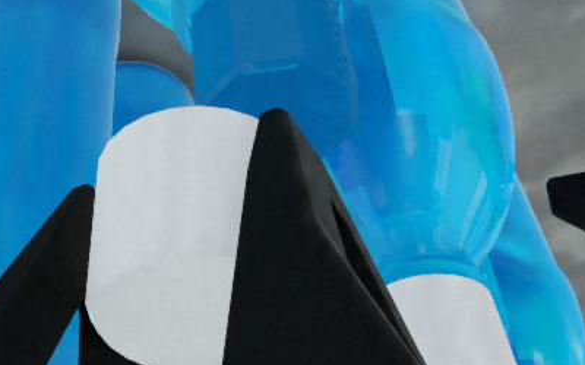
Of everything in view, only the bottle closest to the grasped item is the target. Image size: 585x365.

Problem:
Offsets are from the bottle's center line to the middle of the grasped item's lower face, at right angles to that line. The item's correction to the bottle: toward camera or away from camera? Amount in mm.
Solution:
Toward camera, 7 mm.
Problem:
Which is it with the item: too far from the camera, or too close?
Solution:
Too far from the camera, 7 mm.
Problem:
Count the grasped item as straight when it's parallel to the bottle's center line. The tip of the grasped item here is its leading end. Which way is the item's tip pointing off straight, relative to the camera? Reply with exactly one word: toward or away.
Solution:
away
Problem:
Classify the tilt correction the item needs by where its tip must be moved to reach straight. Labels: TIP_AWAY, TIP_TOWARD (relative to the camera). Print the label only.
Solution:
TIP_TOWARD
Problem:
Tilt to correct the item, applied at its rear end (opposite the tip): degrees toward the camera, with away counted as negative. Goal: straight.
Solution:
-2°
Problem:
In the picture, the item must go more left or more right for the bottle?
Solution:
More right
